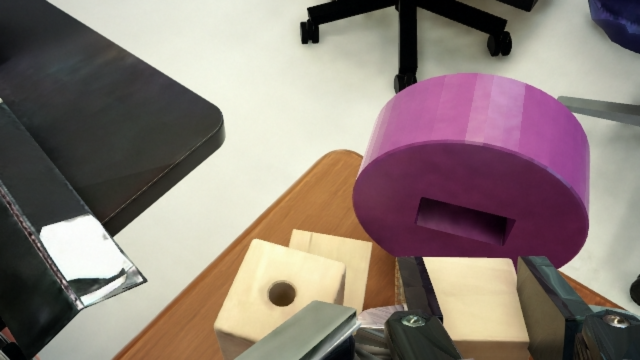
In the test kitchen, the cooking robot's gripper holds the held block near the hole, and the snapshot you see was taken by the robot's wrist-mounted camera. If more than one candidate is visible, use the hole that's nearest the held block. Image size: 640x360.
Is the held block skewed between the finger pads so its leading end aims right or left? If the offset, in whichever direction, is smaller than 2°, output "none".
none
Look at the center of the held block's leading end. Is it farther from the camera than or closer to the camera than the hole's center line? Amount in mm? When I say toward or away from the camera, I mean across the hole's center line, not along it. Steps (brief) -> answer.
Leading end at [457, 272], hole at [463, 221]
Gap along the axis ≈ 25.0 mm
Pushed straight in, it lands at [468, 208]
Its miss has a component of 14.5 px closer to the camera
Scale that way ≈ 1.81 px/mm
Offset = 14.5 / 1.81 = 8.0 mm
=> closer, 8.0 mm
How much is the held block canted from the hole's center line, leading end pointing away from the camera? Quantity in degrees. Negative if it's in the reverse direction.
9
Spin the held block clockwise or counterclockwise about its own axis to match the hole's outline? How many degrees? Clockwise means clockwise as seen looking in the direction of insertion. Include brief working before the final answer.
Across its leading end, its midline runs from [408, 271] to [507, 272]
Matched to the hole, that would run from [408, 269] to [506, 275]
So it's rolled about 4° counterclockwise
=> clockwise, 4°
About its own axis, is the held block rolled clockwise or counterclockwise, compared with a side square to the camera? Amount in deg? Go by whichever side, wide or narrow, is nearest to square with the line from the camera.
clockwise, 14°
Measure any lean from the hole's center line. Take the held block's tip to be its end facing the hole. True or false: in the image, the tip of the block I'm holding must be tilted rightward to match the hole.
True
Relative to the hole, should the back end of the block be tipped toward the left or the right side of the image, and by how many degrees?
Toward the left side, 15 degrees
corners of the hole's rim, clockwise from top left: [421, 196], [516, 219], [503, 246], [413, 224]
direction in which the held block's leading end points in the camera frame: [0.03, -0.66, 0.75]
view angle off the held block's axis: 51°
